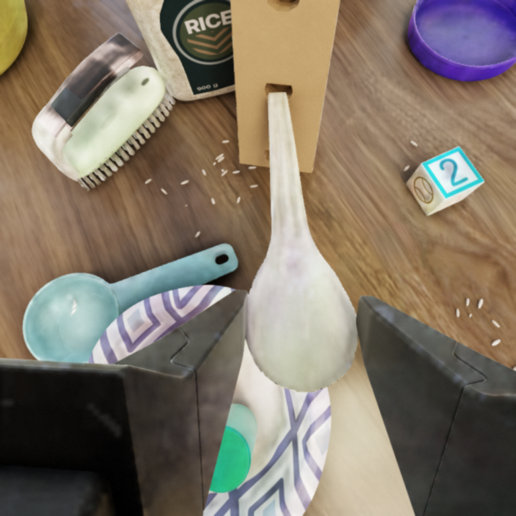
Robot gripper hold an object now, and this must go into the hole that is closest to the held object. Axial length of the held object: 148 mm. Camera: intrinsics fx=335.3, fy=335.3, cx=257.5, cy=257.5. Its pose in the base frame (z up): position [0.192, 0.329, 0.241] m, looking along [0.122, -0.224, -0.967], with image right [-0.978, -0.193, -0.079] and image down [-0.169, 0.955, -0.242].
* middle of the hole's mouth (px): (278, 92)
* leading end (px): (277, 95)
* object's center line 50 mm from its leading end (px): (284, 162)
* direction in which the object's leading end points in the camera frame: [-0.03, -0.85, 0.52]
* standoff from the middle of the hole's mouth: 3 mm
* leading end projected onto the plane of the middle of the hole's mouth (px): (278, 92)
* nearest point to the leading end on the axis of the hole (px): (277, 95)
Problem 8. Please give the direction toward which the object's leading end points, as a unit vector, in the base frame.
[0.24, -0.93, -0.29]
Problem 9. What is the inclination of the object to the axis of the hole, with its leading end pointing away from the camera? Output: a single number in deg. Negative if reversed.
-1
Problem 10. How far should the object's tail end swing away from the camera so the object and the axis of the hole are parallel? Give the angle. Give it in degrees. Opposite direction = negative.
-1
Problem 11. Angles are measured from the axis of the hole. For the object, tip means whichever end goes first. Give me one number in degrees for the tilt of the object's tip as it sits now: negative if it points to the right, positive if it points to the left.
+15°
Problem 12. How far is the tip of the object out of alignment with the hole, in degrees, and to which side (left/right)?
15 degrees, left
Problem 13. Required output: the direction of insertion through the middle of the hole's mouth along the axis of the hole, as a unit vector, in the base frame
[0.00, -0.92, -0.39]
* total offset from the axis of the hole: 0 mm
